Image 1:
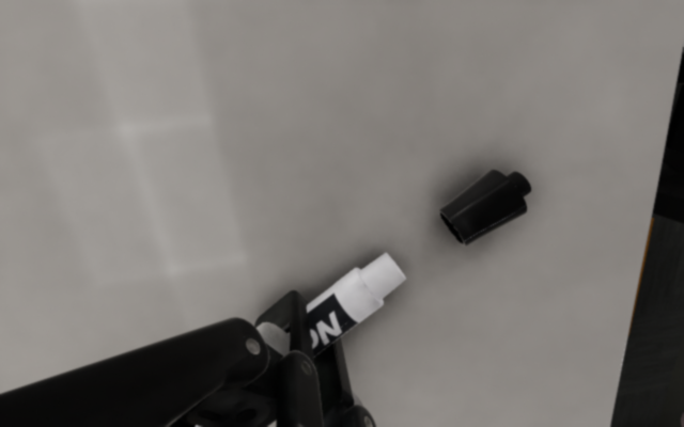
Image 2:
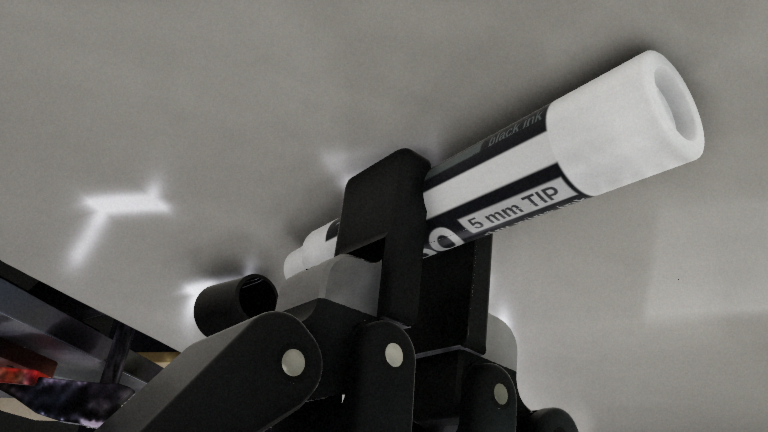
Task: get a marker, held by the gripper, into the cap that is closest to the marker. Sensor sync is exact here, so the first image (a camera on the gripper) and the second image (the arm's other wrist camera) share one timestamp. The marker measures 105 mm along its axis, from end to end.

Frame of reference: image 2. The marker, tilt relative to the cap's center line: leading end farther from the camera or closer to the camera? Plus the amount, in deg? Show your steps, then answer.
If it were straight, the marker would be seen about 40° from end-on
It's seen about 37° from end-on
Its rear end leans 40 - 37 = 3° closer to the camera, so its leading end points farther from the camera
So: 3° farther

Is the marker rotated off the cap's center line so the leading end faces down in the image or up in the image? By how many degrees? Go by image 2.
2° down
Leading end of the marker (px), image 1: (395, 265)
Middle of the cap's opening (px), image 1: (451, 228)
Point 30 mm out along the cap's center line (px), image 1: (380, 275)
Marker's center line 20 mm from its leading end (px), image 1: (353, 298)
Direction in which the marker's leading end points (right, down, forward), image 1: [0.78, -0.62, -0.11]
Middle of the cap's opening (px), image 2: (258, 298)
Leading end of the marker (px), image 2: (302, 271)
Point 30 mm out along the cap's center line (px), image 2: (320, 276)
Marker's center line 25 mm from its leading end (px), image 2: (357, 246)
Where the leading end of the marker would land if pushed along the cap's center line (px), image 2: (255, 289)
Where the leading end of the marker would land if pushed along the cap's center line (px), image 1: (450, 229)

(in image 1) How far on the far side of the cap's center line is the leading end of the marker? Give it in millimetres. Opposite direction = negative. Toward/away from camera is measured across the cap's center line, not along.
2.9
